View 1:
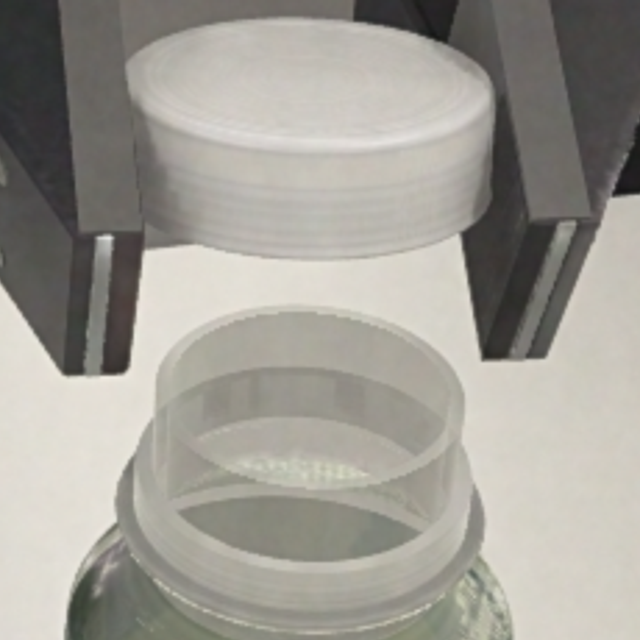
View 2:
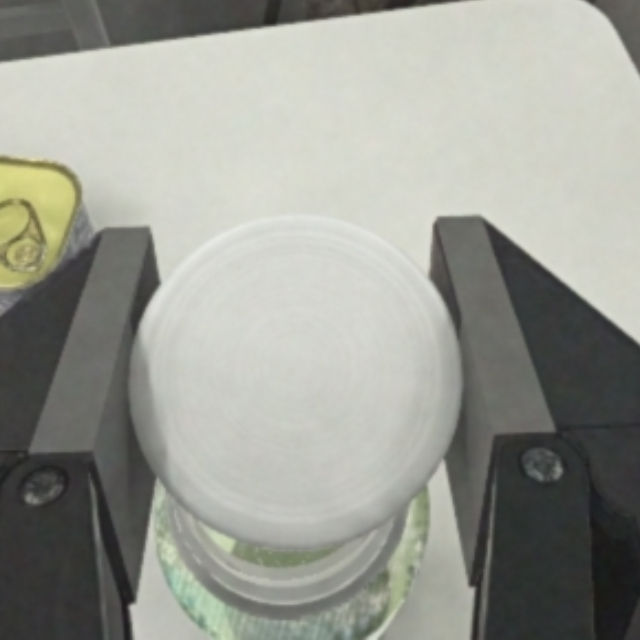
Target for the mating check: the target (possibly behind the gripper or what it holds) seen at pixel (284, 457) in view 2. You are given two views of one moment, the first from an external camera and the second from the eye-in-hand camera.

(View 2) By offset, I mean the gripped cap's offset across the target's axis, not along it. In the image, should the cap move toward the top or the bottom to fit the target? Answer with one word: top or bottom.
bottom
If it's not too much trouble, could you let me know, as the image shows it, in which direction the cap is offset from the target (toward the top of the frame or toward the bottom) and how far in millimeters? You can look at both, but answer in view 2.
Toward the top of the frame, 2 mm
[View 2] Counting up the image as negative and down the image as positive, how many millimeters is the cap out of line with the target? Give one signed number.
-2 mm
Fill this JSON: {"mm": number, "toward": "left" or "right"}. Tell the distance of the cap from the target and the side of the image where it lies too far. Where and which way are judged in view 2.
{"mm": 3, "toward": "right"}
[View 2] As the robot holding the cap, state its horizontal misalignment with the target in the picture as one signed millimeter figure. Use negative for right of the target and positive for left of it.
-3 mm
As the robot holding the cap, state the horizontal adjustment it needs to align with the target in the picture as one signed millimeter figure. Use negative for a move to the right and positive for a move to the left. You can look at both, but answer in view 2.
+3 mm
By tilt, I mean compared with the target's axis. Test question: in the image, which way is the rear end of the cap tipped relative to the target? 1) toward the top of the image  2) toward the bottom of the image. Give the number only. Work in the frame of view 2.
2
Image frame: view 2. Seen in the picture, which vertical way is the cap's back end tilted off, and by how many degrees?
Down, 10°
